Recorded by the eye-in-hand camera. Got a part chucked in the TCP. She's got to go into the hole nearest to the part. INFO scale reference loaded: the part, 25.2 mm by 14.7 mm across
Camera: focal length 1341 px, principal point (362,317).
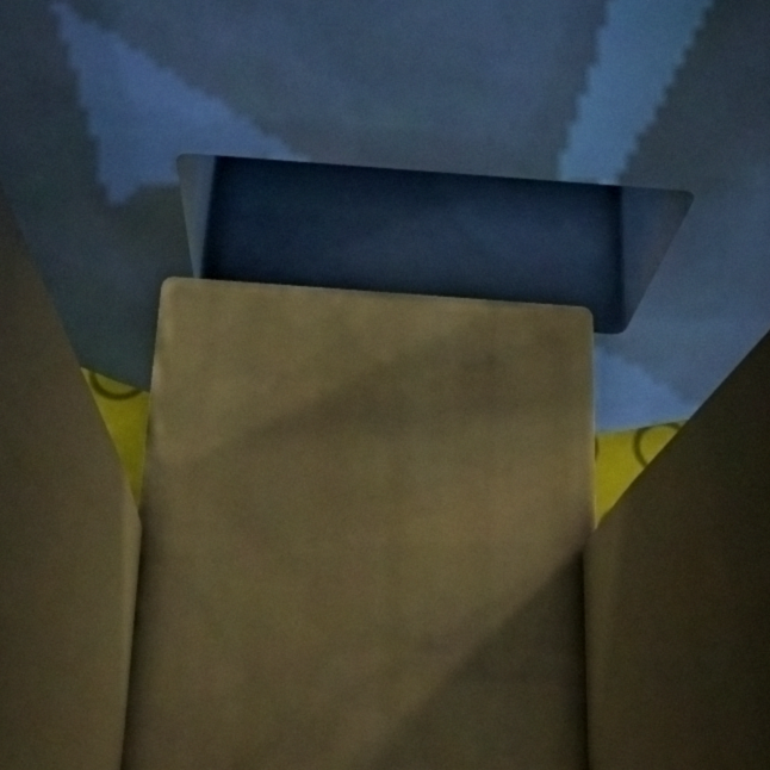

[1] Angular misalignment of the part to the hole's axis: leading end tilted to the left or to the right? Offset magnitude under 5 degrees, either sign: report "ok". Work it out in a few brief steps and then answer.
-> Leading end at (369,330)
20 mm back along its center line: (354,655)
If it were straight, that would be at (348,649)
The difference has a component of 5.1 px to the right
At about 17.46 px/mm, that's 5.1 / 17.46 = 0.3 mm
Its back end leans asin(0.3 / 20) = 1° that way, so its leading end points to the left
So: ok
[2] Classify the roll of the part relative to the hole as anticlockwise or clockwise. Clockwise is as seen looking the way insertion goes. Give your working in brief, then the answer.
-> Across its leading end, its midline runs from (168,315) to (566,344)
Matched to the hole, that would run from (169,318) to (568,341)
So it's rolled about 3° clockwise
So: clockwise
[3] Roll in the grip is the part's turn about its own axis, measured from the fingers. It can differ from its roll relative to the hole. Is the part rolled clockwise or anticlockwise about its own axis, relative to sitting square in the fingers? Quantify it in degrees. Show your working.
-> Across its leading end, its midline runs from (168,315) to (566,344)
Square in the fingers, that would run from (168,317) to (567,342)
So it's rolled about 1° clockwise
So: clockwise, 1 degree
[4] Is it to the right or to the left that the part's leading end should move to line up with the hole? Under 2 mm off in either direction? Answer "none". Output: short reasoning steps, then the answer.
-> Leading end at (369,330), hole at (422,253)
Gap along the axis ≈ 6.0 mm
Pushed straight in, it lands at (374,245)
Its miss has a component of 48.2 px to the left
Scale that way ≈ 15.35 px/mm
Offset = 48.2 / 15.35 = 3.1 mm
So: right
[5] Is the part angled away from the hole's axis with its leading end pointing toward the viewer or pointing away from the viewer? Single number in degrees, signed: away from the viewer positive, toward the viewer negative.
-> -5
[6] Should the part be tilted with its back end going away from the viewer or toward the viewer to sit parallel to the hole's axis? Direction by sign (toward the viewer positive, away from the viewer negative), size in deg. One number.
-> 5
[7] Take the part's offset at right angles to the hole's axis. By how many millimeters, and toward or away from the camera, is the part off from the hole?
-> 0.6 mm toward the camera.
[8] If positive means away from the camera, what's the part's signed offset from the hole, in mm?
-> -0.6 mm
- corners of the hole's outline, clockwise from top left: (174,152), (698,191), (622,334), (197,303)
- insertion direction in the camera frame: [0.06, -0.90, 0.43]
